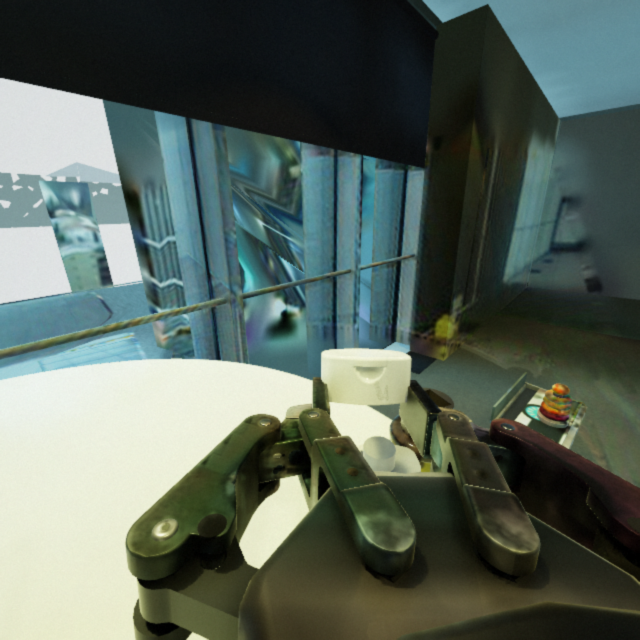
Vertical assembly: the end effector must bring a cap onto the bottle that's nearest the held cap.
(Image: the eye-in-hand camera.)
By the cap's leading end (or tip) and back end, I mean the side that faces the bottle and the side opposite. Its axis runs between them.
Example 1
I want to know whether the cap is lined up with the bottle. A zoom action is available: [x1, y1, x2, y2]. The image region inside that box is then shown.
[270, 290, 440, 460]
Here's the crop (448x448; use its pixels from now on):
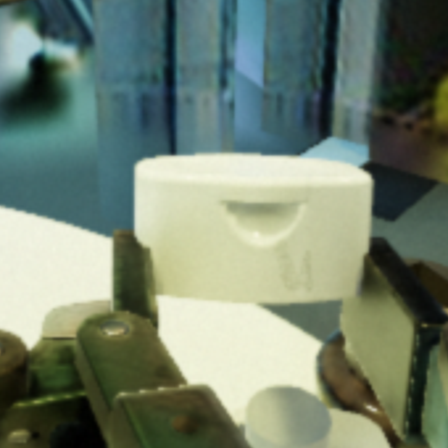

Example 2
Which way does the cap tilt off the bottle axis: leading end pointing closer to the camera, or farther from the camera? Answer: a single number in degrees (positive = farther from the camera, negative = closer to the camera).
-16

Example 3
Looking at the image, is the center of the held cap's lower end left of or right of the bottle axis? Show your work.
Leading end at (247, 279), bottle at (288, 413)
Gap along the axis ≈ 32.4 mm
Pushed straight on, it lands at (245, 409)
Its miss has a component of 42.8 px left
Scale that way ≈ 4.75 px/mm
Offset = 42.8 / 4.75 = 9.0 mm
Answer: left
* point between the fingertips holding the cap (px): (243, 276)
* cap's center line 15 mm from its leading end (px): (250, 206)
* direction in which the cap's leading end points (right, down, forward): [-0.02, 1.00, 0.06]
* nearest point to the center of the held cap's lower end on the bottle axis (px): (293, 282)
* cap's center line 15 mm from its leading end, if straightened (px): (249, 213)
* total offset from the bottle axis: 9.0 mm
